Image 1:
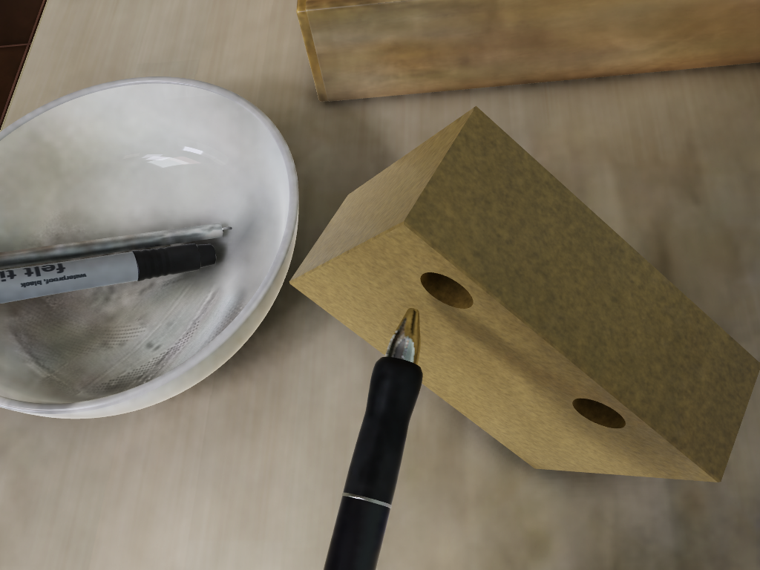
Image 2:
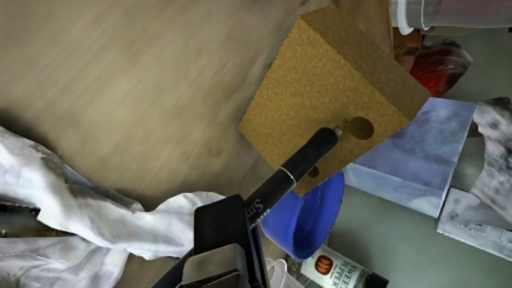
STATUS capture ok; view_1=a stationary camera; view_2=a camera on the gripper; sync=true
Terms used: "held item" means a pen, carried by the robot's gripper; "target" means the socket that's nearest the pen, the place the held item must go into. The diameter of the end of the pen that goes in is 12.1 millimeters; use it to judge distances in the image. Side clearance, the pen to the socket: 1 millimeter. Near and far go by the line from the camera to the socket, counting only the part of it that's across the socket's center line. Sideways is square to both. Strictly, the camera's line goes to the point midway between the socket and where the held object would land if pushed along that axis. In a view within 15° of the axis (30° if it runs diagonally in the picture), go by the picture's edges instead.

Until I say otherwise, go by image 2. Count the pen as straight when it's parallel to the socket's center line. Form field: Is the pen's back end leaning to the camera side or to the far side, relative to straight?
The back end leans 16° to the far side.

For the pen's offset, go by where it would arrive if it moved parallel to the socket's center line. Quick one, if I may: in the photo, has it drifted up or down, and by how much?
Up, 8.8 mm

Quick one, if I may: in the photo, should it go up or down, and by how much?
Down, 8.8 mm

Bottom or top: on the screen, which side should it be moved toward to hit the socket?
bottom
